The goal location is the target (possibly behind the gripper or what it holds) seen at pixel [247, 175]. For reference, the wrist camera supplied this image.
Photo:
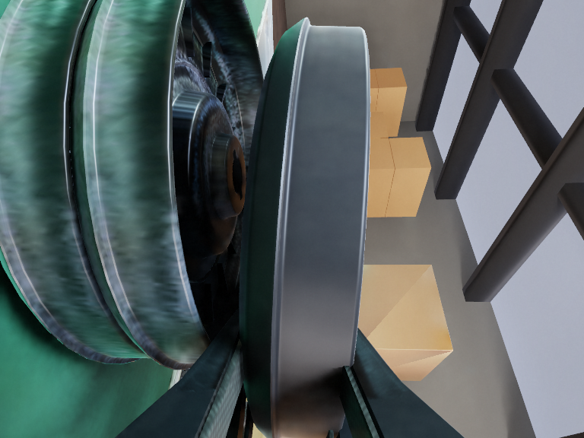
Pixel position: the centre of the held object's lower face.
[276, 227]
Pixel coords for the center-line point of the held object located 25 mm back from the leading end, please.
[341, 231]
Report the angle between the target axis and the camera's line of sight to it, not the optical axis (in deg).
77.5°
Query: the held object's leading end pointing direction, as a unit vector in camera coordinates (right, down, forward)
[-0.99, -0.07, 0.08]
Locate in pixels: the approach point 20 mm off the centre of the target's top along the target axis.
[298, 174]
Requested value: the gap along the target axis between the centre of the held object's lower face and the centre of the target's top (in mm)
11 mm
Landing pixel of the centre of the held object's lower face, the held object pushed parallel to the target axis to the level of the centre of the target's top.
[247, 227]
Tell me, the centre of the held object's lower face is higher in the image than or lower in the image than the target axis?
Lower
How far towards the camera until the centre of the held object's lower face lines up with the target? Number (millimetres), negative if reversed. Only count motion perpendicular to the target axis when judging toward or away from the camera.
-2
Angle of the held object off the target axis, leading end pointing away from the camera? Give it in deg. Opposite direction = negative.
-0.6
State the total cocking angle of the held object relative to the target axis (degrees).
4.8°
